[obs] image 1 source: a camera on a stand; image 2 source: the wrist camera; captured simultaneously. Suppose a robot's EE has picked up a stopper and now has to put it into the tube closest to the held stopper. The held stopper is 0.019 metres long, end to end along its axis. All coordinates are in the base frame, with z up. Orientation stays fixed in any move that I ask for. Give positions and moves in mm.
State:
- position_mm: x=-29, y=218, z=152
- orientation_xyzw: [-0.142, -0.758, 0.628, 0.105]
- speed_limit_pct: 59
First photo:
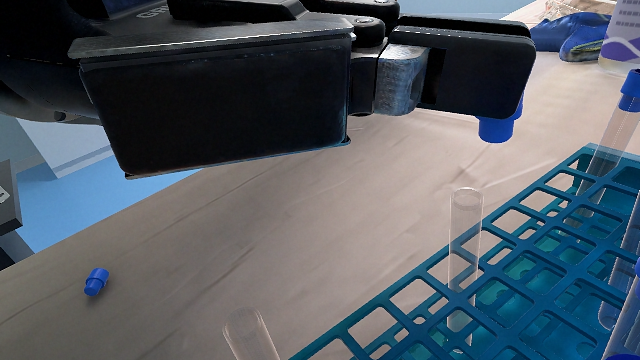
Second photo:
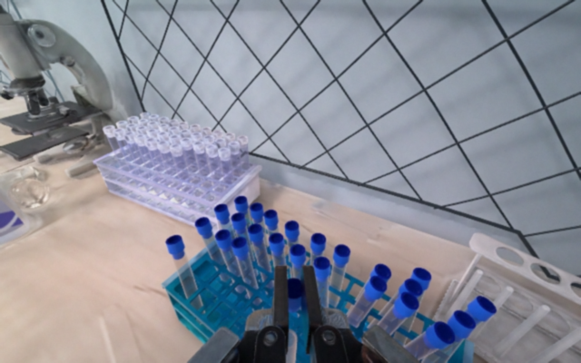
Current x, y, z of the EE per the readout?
x=-29, y=218, z=152
